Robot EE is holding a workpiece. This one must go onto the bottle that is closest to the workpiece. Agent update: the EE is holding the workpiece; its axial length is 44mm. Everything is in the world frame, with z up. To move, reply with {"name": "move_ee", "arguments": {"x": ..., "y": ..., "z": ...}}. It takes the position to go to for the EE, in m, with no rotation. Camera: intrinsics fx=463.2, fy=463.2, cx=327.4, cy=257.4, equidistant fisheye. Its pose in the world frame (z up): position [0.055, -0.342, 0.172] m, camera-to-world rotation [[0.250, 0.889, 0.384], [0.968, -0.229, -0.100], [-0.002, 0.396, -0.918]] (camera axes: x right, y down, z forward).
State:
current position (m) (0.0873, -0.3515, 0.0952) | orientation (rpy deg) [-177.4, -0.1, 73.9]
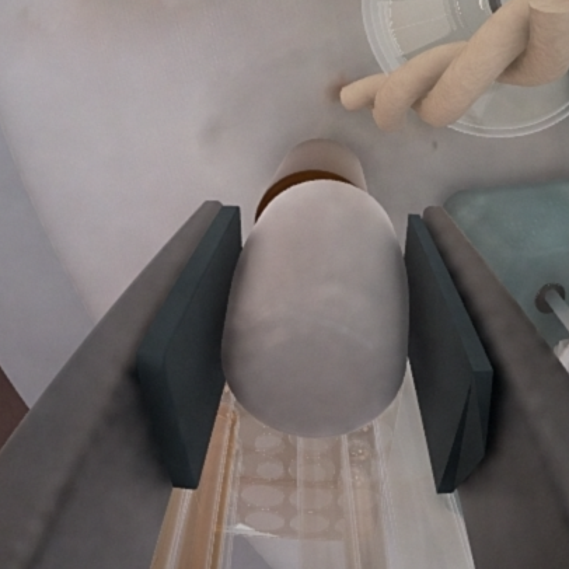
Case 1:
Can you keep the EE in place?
{"name": "move_ee", "arguments": {"x": 0.0873, "y": -0.3515, "z": 0.0952}}
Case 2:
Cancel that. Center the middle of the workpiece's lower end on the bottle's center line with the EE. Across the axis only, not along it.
{"name": "move_ee", "arguments": {"x": 0.0916, "y": -0.3554, "z": 0.0952}}
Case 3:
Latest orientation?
[-177.4, -0.1, 73.9]
